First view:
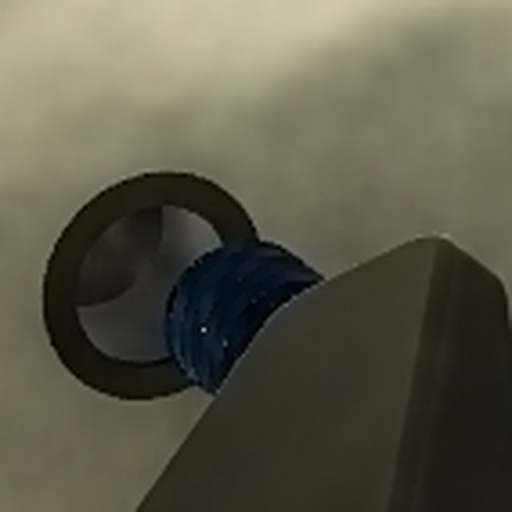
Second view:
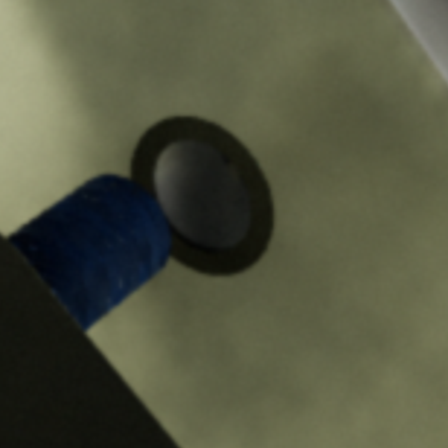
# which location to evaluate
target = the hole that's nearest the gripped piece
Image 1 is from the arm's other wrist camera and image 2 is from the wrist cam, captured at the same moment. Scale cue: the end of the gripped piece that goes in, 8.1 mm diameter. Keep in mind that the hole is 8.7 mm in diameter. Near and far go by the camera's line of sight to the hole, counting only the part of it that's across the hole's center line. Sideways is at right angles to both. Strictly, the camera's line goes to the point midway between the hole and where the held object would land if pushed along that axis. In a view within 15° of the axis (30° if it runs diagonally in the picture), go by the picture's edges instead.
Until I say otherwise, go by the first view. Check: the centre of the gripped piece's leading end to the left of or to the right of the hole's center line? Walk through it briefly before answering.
Leading end at (235, 311), hole at (154, 286)
Gap along the axis ≈ 8.3 mm
Pushed straight in, it lands at (175, 261)
Its miss has a component of 21.0 px right
Scale that way ≈ 17.72 px/mm
Offset = 21.0 / 17.72 = 1.2 mm
Final answer: right

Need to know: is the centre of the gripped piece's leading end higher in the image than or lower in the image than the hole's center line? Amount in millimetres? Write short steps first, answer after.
Leading end at (235, 311), hole at (154, 286)
Gap along the axis ≈ 8.3 mm
Pushed straight in, it lands at (175, 261)
Its miss has a component of 22.4 px toward the top of the picture
Scale that way ≈ 18.0 px/mm
Offset = 22.4 / 18.0 = 1.2 mm
Final answer: higher, 1.2 mm
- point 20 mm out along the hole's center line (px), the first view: (307, 418)
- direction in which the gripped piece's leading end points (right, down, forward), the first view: [-0.38, -0.19, 0.91]
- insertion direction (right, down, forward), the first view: [-0.37, -0.18, 0.91]
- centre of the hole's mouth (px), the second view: (200, 196)
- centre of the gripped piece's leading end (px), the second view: (123, 225)
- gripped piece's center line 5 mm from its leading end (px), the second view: (84, 255)
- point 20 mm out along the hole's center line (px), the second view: (43, 319)
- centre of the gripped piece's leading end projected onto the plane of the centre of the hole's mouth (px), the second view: (183, 180)

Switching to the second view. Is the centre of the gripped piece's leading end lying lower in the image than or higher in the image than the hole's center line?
higher

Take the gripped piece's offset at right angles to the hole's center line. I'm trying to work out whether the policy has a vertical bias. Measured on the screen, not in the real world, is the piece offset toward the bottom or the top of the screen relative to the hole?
Top
